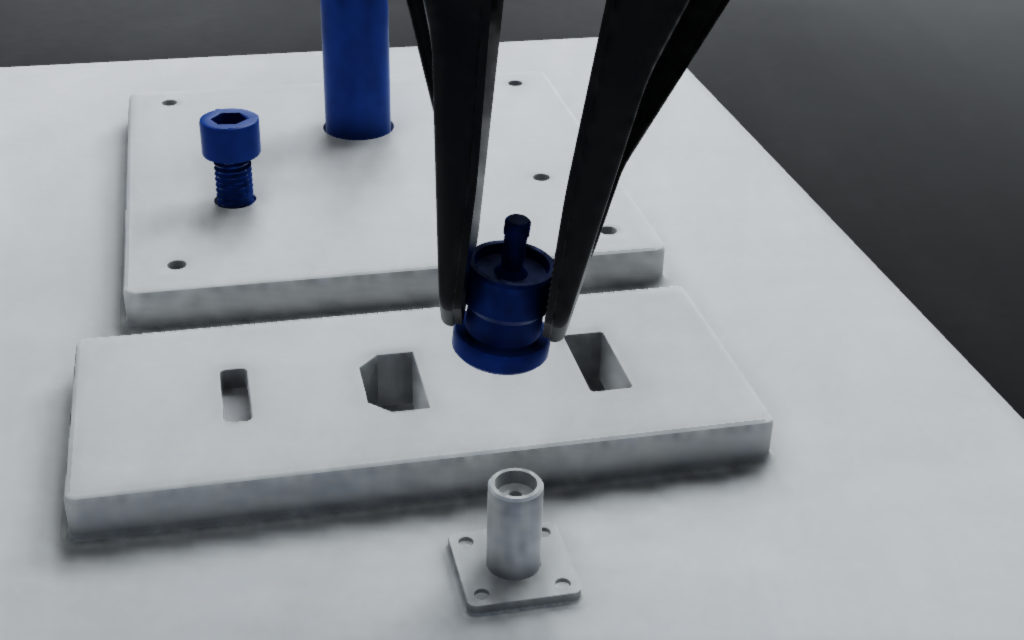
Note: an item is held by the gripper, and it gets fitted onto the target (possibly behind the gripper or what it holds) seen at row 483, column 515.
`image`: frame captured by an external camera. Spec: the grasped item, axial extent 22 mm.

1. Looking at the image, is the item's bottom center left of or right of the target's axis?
left

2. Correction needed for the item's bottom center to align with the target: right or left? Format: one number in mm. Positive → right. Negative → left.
2.9

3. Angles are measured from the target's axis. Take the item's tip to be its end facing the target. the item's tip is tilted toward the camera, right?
no

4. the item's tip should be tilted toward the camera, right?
yes

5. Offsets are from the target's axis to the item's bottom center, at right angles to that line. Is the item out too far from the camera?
Yes

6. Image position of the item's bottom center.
(499, 348)

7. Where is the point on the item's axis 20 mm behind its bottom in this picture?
(516, 229)

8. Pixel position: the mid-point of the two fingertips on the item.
(506, 324)

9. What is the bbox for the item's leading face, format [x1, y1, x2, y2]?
[451, 321, 548, 376]

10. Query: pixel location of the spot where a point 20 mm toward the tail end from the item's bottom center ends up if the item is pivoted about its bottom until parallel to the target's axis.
(502, 224)

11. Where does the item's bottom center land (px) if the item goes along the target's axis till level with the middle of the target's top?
(497, 450)

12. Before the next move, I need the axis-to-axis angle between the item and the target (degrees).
6 degrees

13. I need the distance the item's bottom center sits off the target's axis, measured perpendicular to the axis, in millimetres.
8.6 mm
